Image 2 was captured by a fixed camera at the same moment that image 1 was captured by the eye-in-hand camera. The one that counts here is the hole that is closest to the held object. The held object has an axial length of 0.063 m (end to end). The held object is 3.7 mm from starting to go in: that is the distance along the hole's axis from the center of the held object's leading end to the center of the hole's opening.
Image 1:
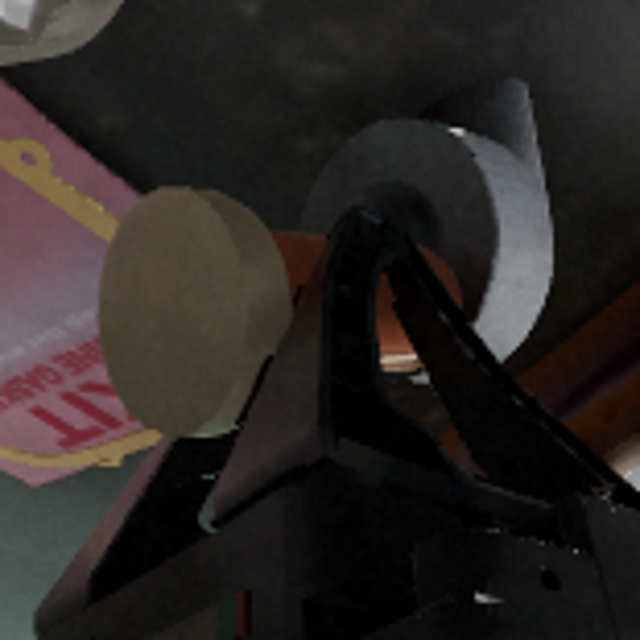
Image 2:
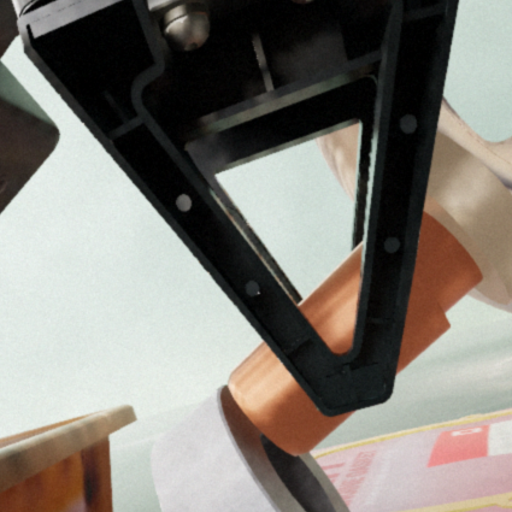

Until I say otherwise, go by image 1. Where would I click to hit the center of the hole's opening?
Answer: [385, 246]

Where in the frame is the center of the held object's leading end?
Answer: [414, 306]

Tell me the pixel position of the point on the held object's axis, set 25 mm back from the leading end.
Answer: [328, 306]

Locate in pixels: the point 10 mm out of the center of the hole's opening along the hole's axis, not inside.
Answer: [353, 240]

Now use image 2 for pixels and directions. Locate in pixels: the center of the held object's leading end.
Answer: [264, 416]

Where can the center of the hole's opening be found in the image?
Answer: [300, 479]

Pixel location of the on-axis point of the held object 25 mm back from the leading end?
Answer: [345, 341]

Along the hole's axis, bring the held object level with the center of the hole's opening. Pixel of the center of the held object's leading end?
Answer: [252, 426]

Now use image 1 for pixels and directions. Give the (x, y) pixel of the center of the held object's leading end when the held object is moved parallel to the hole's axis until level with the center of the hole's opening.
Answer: [425, 307]

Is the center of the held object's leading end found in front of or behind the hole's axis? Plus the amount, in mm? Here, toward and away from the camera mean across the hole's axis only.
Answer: in front, 13.4 mm

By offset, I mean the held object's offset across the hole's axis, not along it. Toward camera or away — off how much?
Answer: 13.4 mm toward the camera.

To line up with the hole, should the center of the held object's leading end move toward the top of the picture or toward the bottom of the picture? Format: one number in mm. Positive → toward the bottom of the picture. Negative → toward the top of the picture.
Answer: -11.9

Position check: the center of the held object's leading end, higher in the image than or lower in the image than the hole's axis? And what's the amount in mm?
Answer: lower, 11.9 mm

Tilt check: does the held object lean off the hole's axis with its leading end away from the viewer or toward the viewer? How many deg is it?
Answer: away, 3°

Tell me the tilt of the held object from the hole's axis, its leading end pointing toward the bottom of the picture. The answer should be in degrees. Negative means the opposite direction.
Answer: -4

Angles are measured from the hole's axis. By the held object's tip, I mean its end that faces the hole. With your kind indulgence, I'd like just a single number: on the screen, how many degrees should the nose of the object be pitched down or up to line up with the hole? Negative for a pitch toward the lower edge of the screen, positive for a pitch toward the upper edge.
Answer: -4°
